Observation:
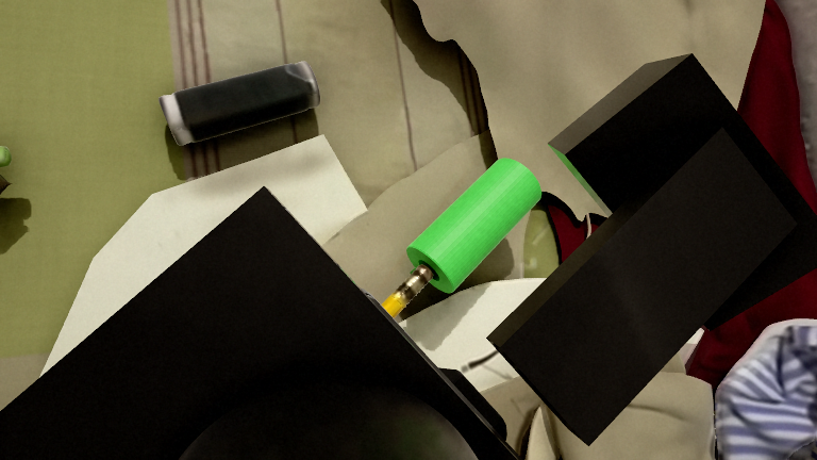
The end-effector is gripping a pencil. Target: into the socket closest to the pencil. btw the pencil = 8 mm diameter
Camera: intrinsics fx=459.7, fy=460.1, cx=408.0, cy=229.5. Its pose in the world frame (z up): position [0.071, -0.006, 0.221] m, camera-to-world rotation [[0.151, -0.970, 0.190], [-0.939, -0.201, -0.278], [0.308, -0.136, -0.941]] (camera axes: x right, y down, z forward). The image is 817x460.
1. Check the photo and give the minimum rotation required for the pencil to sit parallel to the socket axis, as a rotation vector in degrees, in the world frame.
[-1, -1, 0]

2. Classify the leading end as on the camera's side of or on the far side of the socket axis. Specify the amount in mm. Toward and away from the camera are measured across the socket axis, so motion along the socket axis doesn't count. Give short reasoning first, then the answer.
Leading end at (427, 270), socket at (429, 270)
Gap along the axis ≈ 2.7 mm
Pushed straight in, it lands at (431, 266)
Its miss has a component of 4.8 px towards the camera
Scale that way ≈ 0.69 px/mm
Offset = 4.8 / 0.69 = 7.0 mm
Answer: Camera's side, 7.0 mm

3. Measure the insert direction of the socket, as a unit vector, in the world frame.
[0.80, -0.60, 0.00]
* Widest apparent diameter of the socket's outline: 29 px
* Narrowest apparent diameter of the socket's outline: 8 px
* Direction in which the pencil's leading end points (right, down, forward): [0.67, -0.65, 0.35]
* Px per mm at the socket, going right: 2.3
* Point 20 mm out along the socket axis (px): (397, 302)
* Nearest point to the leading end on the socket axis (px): (424, 274)
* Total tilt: 2°
